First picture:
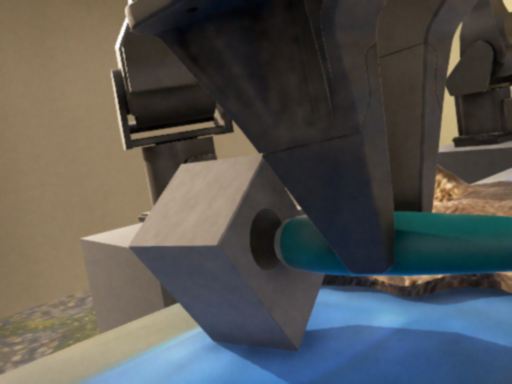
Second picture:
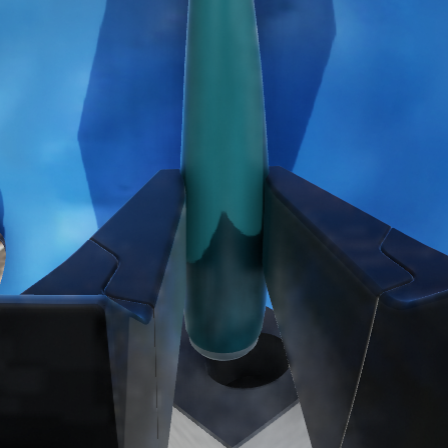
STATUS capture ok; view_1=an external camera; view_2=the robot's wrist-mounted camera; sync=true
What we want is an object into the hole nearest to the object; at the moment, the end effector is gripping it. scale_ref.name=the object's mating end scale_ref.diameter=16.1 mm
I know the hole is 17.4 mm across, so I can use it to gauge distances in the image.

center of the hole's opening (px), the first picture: [267, 239]
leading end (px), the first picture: [286, 243]
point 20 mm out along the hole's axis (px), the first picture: [332, 238]
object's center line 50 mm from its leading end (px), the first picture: [460, 243]
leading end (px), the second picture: [223, 344]
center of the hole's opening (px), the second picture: [248, 358]
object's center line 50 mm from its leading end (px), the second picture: [223, 101]
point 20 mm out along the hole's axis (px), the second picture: [238, 276]
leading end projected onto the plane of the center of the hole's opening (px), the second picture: [225, 355]
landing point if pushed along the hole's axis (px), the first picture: [277, 243]
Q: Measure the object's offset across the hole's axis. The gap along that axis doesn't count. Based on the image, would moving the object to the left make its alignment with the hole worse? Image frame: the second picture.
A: Yes
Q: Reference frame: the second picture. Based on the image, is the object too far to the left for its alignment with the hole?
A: Yes
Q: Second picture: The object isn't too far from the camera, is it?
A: Yes, it is.
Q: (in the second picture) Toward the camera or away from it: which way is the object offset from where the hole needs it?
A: Away
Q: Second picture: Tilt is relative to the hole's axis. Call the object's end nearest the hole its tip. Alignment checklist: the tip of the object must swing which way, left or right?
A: right
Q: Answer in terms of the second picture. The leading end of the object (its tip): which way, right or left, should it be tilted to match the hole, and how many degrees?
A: Right, 7°
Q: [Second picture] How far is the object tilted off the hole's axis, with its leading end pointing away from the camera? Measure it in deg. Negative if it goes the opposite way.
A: 1
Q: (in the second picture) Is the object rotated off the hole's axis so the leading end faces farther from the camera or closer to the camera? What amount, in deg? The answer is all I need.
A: farther, 1°
